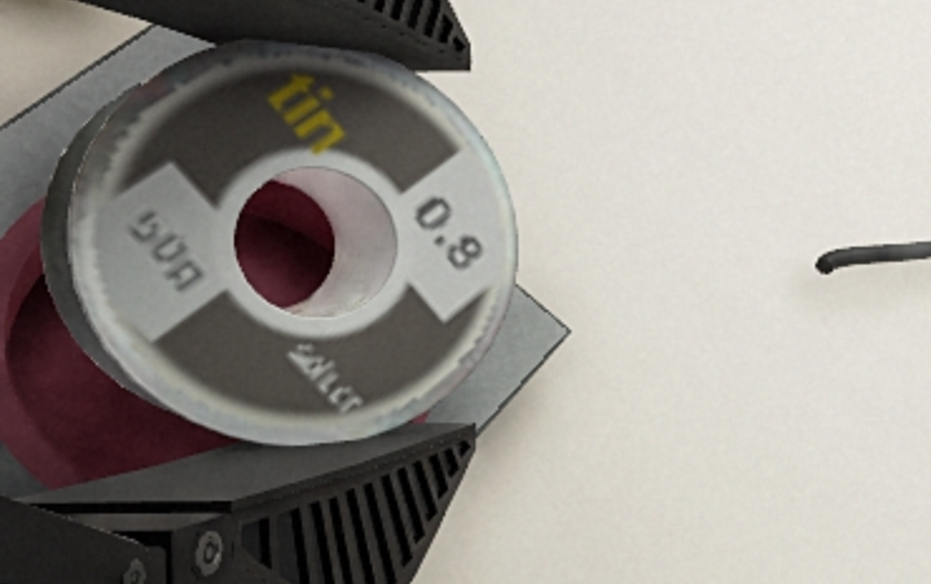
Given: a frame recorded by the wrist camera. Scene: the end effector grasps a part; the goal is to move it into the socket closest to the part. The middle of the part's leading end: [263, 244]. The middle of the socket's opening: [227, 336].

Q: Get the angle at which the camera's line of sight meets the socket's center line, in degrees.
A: 17 degrees
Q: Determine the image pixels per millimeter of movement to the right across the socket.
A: 6.9
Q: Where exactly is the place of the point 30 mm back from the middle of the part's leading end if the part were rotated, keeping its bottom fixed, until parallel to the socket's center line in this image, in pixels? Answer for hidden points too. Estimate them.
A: [294, 174]
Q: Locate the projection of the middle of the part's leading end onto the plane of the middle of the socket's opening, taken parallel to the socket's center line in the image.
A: [249, 276]
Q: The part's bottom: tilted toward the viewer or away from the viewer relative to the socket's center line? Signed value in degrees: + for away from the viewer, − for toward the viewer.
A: 16
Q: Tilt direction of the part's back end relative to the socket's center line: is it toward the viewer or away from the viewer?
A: toward
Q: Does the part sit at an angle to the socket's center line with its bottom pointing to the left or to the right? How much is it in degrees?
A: left, 12 degrees
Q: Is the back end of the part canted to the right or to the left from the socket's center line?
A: right
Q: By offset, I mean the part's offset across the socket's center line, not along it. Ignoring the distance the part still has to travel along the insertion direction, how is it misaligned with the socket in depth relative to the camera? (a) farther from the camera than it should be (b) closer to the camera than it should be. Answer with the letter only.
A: a
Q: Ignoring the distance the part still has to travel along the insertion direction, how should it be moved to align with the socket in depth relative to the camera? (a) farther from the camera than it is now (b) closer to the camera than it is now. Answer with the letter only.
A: b
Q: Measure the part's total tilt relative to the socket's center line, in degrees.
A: 20 degrees
